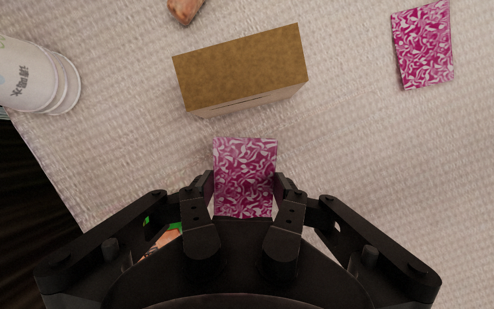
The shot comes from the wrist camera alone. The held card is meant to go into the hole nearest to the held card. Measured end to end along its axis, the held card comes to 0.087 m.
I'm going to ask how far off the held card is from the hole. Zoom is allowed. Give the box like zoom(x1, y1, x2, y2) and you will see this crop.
zoom(90, 60, 310, 280)
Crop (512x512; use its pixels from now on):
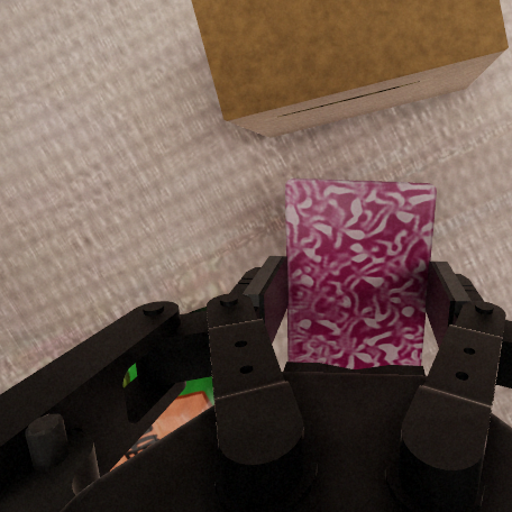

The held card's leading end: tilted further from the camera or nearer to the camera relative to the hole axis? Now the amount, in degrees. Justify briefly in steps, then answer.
If it were straight, the held card would be seen about 90° from end-on
It's seen about 99° from end-on
Its tail end leans 99 - 90 = 9° further from the camera, so its leading end points nearer to the camera
Answer: 9° nearer

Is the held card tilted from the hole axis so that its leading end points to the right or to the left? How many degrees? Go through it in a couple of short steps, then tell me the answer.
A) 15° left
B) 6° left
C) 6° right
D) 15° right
Leading end at [361, 180]
50 mm back along its center line: [357, 301]
If it were straight, that would be at [391, 306]
The difference has a component of 33.3 px to the left
At about 2.51 px/mm, that's 33.3 / 2.51 = 13.3 mm
Its tail end leans asin(13.3 / 50) = 15° that way, so its leading end points to the right
Answer: D

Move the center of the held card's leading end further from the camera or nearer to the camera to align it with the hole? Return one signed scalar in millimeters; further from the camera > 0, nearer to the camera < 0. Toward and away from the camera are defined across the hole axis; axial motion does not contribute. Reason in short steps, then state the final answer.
Leading end at [361, 180], hole at [348, 99]
Gap along the axis ≈ 32.4 mm
Pushed straight in, it lands at [340, 93]
Its miss has a component of 7.4 px nearer to the camera
Scale that way ≈ 0.59 px/mm
Offset = 7.4 / 0.59 = 12.5 mm
Answer: 12.5

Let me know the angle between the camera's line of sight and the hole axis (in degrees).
78

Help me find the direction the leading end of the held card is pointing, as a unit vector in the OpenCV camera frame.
[0.04, -0.96, -0.26]

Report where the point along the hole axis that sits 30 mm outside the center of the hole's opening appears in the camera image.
[365, 173]

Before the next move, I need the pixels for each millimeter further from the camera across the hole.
0.5
